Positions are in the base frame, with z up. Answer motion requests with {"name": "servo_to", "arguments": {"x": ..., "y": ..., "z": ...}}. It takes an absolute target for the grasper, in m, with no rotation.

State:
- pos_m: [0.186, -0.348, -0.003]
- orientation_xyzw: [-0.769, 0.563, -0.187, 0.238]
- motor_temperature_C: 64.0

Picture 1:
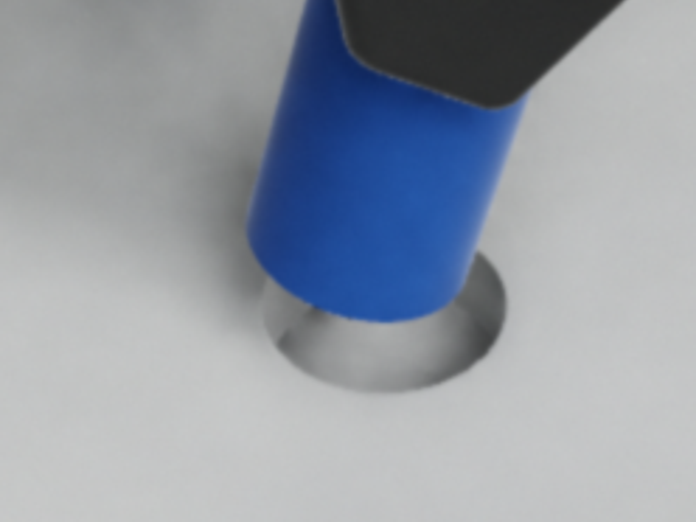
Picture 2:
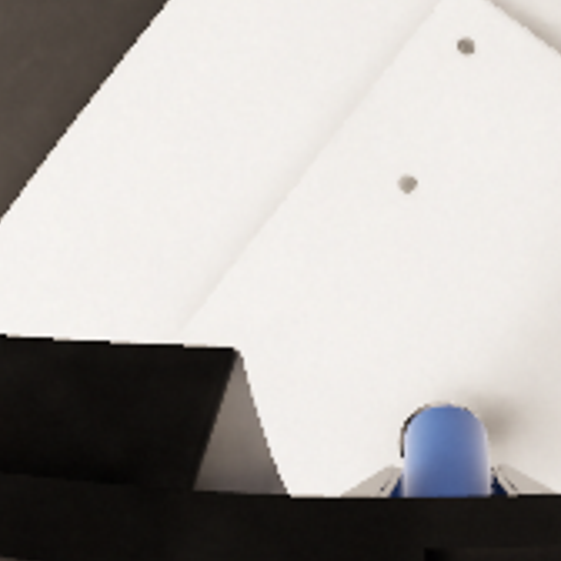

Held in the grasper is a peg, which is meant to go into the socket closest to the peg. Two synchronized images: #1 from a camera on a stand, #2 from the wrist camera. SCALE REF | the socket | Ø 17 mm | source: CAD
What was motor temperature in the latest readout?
64.0 C

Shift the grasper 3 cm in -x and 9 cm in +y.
{"name": "servo_to", "arguments": {"x": 0.156, "y": -0.258, "z": -0.003}}
